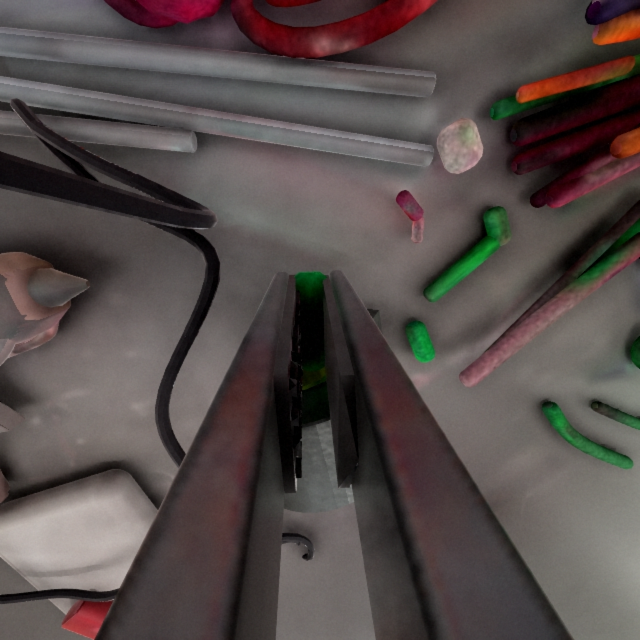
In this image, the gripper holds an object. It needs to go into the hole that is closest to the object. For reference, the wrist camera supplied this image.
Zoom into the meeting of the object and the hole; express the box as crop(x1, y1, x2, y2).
crop(210, 250, 390, 430)
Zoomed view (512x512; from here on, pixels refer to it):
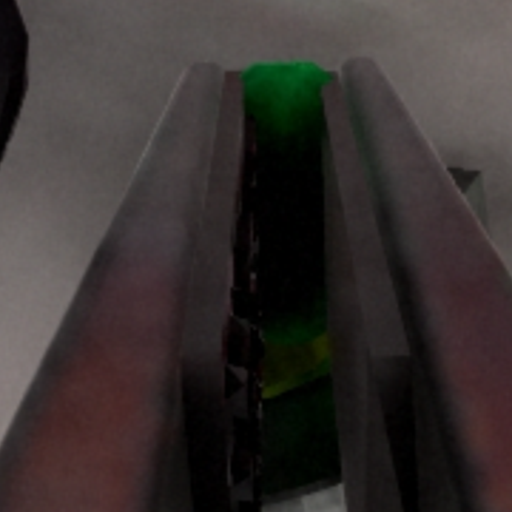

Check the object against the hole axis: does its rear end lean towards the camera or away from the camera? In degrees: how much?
7° away

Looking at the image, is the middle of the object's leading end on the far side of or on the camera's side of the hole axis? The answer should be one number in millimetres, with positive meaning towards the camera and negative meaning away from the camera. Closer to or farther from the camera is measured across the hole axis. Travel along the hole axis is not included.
4

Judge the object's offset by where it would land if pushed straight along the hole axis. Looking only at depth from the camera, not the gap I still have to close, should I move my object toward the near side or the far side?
Toward the far side.

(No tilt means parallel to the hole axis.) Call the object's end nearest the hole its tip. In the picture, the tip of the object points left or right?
left

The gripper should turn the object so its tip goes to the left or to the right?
So the tip goes to the right.

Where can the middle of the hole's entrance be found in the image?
(266, 345)

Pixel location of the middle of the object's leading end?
(291, 333)

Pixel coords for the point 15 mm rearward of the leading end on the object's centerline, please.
(287, 196)

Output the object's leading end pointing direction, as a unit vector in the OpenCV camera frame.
[0.03, 0.98, 0.21]

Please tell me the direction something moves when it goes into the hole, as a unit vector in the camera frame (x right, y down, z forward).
[0.20, 0.91, 0.35]

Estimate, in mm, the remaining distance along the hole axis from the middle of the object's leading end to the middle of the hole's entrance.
3 mm

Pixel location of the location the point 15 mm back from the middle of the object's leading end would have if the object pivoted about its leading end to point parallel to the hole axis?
(260, 205)

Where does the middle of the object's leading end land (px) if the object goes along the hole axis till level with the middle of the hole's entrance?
(296, 354)

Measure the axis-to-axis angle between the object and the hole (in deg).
13
